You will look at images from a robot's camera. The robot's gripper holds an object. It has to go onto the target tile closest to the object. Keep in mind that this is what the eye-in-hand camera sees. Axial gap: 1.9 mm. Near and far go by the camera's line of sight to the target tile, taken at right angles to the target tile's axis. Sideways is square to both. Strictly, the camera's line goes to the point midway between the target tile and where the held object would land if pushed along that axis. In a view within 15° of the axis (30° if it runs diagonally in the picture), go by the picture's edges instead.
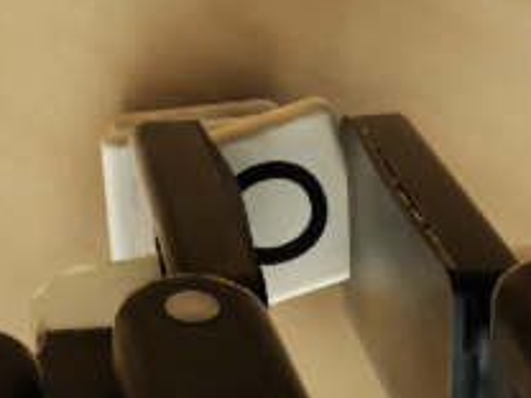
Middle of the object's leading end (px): [264, 201]
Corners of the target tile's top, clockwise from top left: [102, 139], [278, 120], [292, 291], [118, 311]
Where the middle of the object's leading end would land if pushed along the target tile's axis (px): [260, 195]
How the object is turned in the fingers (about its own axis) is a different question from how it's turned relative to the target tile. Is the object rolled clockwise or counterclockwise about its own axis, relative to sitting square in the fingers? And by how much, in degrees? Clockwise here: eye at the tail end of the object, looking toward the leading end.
Counterclockwise, 16 deg
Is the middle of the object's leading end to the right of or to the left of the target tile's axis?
Right
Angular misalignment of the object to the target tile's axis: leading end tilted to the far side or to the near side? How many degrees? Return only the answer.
Far side, 1 deg
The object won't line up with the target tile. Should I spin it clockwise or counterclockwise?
Spin it 13° clockwise.
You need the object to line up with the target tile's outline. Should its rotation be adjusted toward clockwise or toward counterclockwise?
It should be adjusted toward clockwise.
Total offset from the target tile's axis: 7.0 mm
